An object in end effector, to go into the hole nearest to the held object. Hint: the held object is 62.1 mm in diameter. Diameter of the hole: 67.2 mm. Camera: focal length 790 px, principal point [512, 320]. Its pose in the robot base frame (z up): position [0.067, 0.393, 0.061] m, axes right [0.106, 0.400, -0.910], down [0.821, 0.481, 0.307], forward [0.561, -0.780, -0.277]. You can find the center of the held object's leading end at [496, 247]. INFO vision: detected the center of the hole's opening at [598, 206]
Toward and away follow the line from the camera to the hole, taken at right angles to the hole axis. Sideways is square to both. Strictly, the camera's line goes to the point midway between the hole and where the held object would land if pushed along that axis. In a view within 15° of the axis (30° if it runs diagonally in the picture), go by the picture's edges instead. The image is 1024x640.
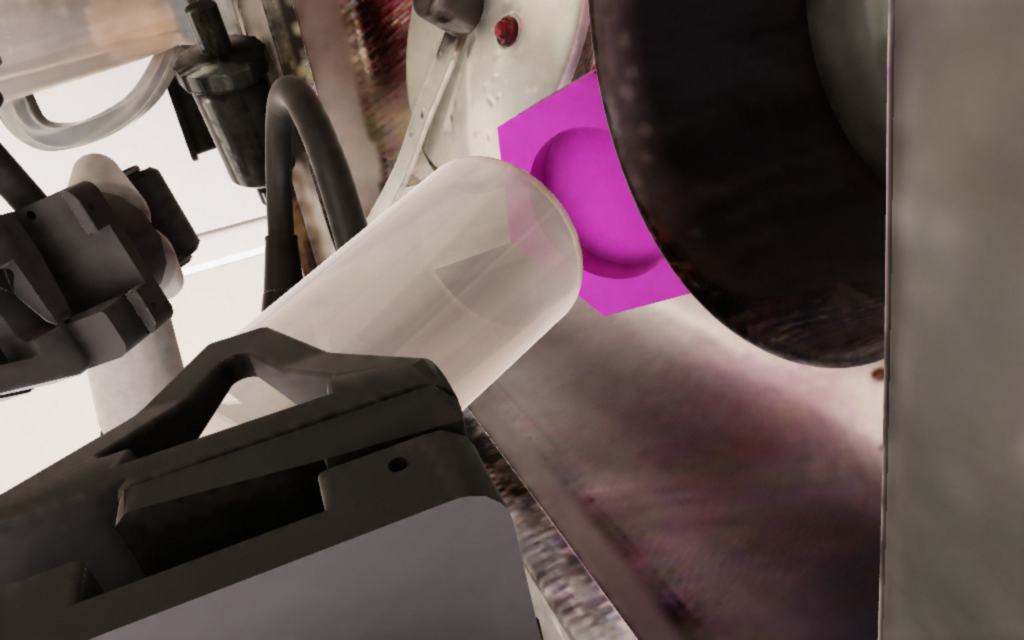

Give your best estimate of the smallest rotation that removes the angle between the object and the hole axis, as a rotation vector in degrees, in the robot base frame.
[5, 2, -1]

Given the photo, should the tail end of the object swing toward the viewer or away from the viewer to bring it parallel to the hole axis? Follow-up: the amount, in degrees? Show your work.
If it were straight, the object would be seen about 47° from end-on
It's seen about 42° from end-on
Its tail end leans 47 - 42 = 5° toward the viewer, so its leading end points away from the viewer
So: Away, 5 degrees

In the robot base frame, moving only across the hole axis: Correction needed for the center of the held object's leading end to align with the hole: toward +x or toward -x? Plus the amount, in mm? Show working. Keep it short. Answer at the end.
Move toward the bottom of the picture ≈ 12.4 mm, along [0.73, 0.58, -0.37]
Move away from the viewer ≈ 20.5 mm, along [0.68, -0.62, 0.39]
x: 12.4 × 0.73 + 20.5 × 0.68 = 23.0 mm
So: +x, 23.0 mm

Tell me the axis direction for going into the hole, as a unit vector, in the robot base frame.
[0.00, -0.53, -0.85]

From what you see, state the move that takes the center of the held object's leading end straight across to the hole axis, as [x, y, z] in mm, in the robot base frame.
[23.1, -5.5, 3.5]

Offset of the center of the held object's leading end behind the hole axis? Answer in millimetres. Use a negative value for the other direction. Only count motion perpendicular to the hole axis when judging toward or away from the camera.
-20.5
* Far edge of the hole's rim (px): [551, 244]
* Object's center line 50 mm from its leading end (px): [407, 326]
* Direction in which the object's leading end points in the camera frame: [0.48, -0.51, 0.71]
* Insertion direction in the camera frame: [0.56, -0.52, 0.65]
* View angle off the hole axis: 39 degrees
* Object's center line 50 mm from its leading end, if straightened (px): [395, 328]
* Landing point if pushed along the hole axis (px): [610, 155]
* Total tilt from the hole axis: 6 degrees
